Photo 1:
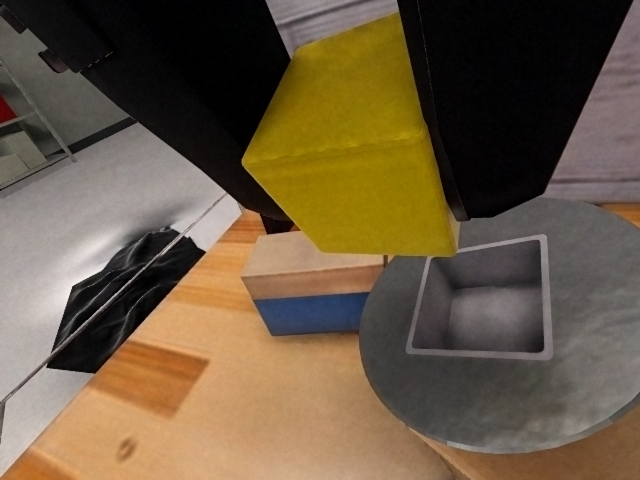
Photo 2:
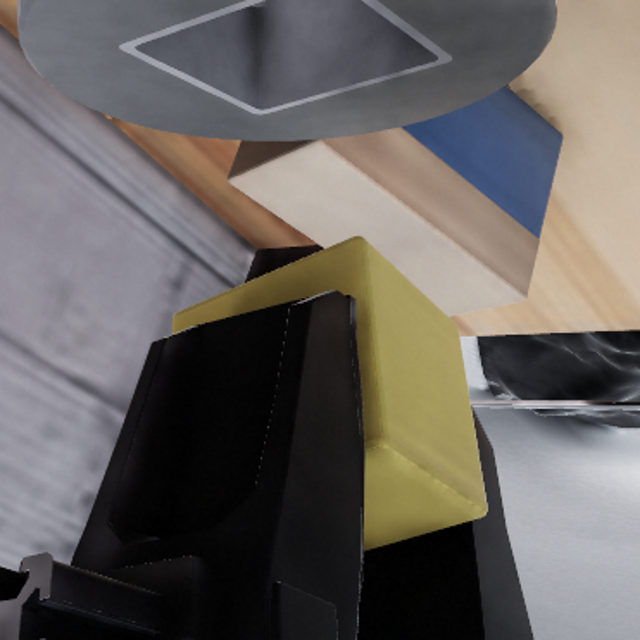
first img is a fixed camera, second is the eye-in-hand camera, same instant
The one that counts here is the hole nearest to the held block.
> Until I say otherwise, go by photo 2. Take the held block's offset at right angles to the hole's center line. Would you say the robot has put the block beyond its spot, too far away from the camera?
Yes

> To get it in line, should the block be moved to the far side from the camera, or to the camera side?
To the camera side, 1 mm.

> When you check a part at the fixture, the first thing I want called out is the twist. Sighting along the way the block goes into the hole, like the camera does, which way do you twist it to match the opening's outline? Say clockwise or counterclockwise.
counterclockwise

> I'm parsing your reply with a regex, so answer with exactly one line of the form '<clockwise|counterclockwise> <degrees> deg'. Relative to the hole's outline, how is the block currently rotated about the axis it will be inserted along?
clockwise 1.6 deg

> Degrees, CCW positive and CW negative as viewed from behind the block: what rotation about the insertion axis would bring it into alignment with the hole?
1.6°

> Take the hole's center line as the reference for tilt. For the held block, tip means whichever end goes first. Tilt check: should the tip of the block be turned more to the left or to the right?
right

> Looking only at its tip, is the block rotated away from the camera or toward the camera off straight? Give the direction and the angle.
Away from the camera, 21.8°

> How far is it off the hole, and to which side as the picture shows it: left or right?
2 mm to the right

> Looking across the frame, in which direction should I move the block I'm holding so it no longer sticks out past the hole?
To the left.
